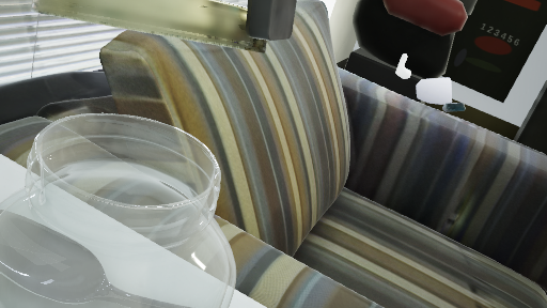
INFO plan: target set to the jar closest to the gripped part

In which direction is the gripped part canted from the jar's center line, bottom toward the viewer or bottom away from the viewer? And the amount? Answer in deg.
17 degrees toward

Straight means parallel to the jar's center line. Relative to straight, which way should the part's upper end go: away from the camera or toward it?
Its upper end should go toward the camera.

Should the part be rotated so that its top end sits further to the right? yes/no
yes

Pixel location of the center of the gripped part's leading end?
(153, 33)

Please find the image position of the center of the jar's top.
(132, 154)

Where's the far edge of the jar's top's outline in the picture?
(140, 115)

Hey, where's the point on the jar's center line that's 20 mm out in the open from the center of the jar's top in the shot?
(143, 98)

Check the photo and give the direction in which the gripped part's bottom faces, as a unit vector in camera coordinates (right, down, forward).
[-0.17, 0.97, 0.18]

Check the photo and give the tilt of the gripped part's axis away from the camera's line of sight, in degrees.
90

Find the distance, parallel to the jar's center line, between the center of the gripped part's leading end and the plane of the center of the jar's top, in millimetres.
40.6 mm

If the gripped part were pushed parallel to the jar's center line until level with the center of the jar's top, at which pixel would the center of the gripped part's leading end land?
(130, 153)

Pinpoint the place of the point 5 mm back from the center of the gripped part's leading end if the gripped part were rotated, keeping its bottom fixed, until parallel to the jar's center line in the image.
(157, 16)
